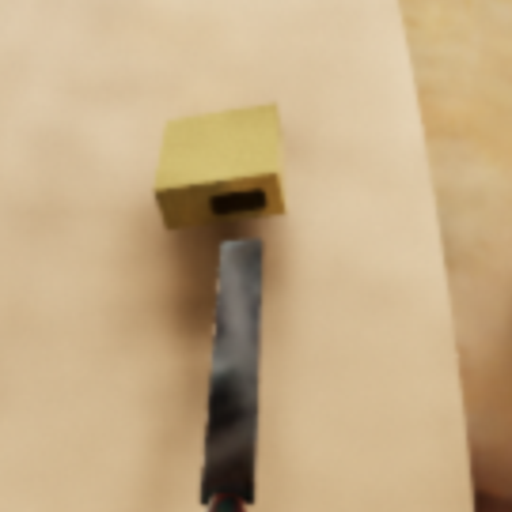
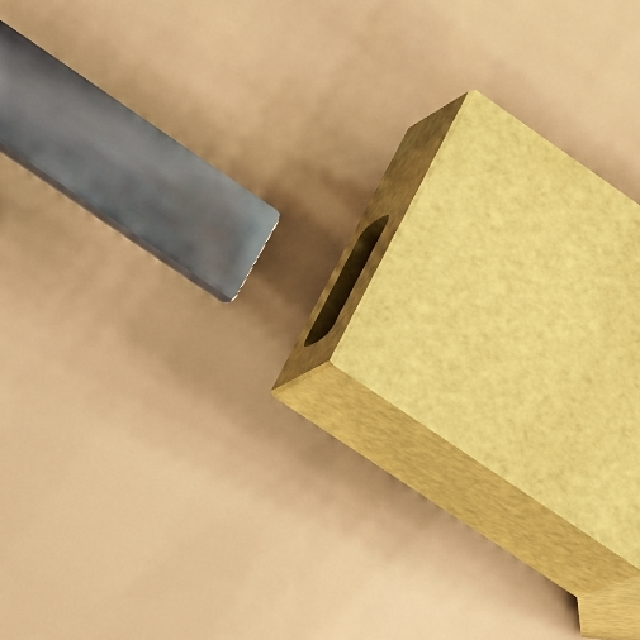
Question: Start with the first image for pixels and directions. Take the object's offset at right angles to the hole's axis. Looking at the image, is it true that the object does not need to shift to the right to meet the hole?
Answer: Yes

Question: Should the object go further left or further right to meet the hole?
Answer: left

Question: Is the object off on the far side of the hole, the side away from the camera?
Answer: Yes

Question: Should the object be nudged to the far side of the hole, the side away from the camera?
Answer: No

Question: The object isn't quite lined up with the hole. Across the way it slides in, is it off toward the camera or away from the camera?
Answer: away
